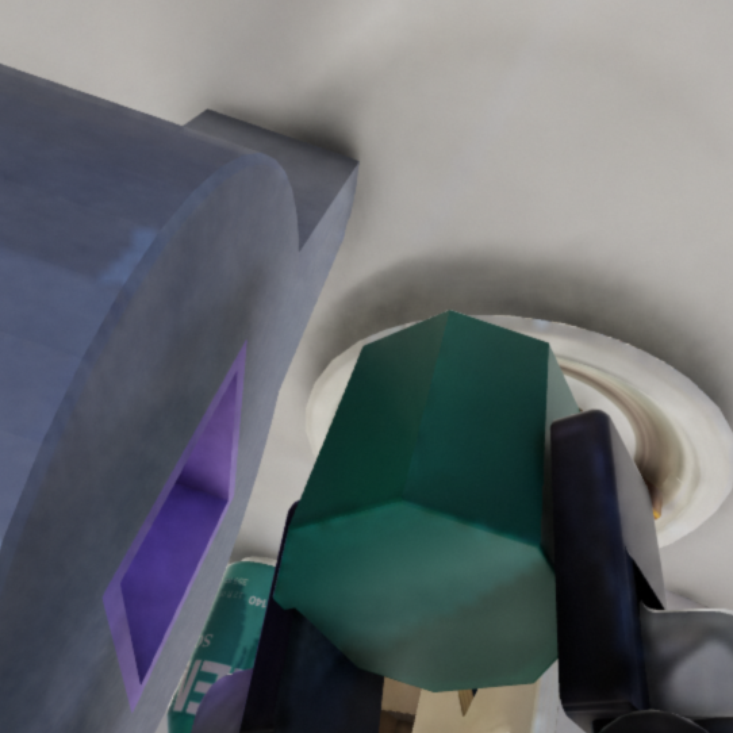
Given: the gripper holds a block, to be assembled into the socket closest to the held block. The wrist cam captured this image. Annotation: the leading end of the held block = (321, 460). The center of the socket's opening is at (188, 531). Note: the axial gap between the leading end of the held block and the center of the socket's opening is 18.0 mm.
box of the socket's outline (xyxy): [119, 368, 237, 686]
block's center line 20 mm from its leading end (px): (450, 503)
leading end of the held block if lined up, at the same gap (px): (291, 564)
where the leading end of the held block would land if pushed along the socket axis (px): (204, 422)
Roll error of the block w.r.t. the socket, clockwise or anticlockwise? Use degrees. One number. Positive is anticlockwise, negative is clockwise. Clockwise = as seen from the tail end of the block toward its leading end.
-5.7
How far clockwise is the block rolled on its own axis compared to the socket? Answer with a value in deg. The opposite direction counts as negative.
5.7
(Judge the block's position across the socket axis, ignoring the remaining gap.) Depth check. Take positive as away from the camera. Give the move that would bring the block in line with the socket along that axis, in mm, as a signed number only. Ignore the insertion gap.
+13.7
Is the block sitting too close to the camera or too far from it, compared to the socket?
Too close
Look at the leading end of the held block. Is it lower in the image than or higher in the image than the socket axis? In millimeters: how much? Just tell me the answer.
16.8 mm higher
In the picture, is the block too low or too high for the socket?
It's too high in the picture.
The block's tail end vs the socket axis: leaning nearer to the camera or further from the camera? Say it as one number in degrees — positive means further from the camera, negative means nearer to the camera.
-0.6
